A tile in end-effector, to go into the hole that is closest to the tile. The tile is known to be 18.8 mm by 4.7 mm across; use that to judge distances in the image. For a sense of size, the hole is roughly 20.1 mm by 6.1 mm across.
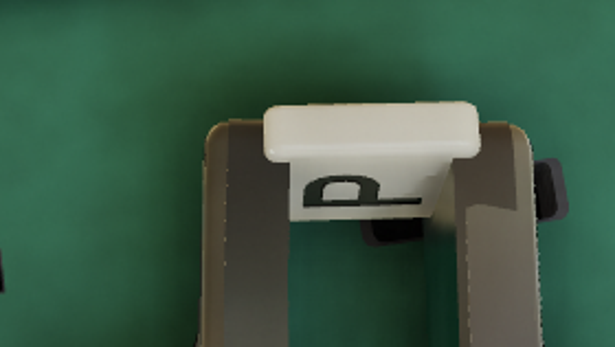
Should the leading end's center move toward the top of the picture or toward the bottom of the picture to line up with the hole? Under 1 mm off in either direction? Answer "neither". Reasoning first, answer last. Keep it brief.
Leading end at (357, 199), hole at (462, 202)
Gap along the axis ≈ 13.3 mm
Pushed straight in, it lands at (355, 219)
Its miss has a component of 16.6 px toward the bottom of the picture
Scale that way ≈ 9.19 px/mm
Offset = 16.6 / 9.19 = 1.8 mm
Answer: Up

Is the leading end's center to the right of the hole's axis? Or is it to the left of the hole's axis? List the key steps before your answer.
Leading end at (357, 199), hole at (462, 202)
Gap along the axis ≈ 13.3 mm
Pushed straight in, it lands at (355, 219)
Its miss has a component of 107.3 px to the left
Scale that way ≈ 9.29 px/mm
Offset = 107.3 / 9.29 = 11.6 mm
Answer: Left

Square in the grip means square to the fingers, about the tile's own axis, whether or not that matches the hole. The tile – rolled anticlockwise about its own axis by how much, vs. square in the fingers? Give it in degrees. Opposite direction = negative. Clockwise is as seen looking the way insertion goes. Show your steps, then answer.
Across its leading end, its midline runs from (262, 201) to (452, 196)
Square in the fingers, that would run from (262, 198) to (452, 199)
So it's rolled about 2° anticlockwise
Answer: +2

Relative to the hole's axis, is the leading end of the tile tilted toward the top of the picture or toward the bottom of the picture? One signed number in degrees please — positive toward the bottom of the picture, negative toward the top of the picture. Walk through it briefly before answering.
Leading end at (357, 199)
10 mm back along its center line: (365, 162)
If it were straight, that would be at (359, 181)
The difference has a component of 18.9 px toward the top of the picture
At about 10.73 px/mm, that's 18.9 / 10.73 = 1.8 mm
Its back end leans asin(1.8 / 10) = 10° that way, so its leading end points toward the bottom of the picture
Answer: +10

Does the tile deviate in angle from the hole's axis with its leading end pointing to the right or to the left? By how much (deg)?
Left, 3°

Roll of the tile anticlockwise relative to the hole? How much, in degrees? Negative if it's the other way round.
-6

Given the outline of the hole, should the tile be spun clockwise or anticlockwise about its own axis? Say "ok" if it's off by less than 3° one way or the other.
Anticlockwise
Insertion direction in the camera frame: [0.00, 0.19, 0.98]
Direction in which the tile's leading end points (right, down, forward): [-0.06, 0.36, 0.93]
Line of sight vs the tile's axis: 20°
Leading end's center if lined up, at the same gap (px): (474, 181)
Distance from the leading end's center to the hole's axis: 11.7 mm
